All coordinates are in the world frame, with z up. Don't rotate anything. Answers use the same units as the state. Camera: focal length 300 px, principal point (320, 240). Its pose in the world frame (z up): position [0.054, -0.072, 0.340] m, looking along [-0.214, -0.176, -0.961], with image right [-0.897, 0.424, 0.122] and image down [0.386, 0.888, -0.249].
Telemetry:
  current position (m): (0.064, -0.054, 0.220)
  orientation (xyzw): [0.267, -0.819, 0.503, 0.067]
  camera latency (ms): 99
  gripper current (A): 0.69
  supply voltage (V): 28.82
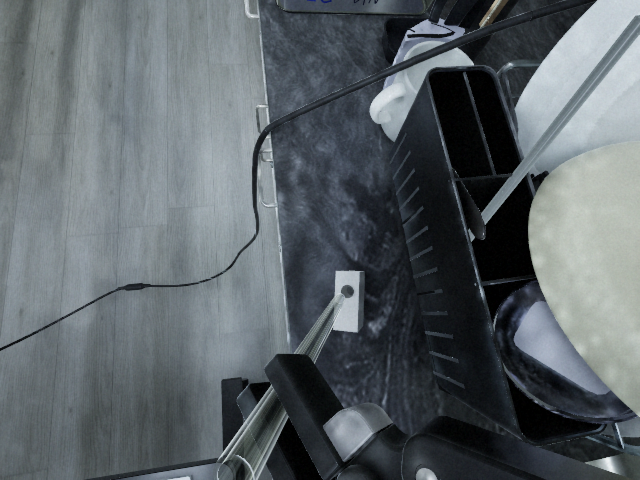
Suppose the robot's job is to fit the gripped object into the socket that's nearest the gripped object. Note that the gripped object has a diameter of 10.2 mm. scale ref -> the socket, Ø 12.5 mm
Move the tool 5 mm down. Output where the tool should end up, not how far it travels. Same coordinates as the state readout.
(0.064, -0.054, 0.215)
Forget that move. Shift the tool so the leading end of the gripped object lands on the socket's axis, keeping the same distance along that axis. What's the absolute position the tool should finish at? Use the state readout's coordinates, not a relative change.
(0.058, -0.057, 0.223)
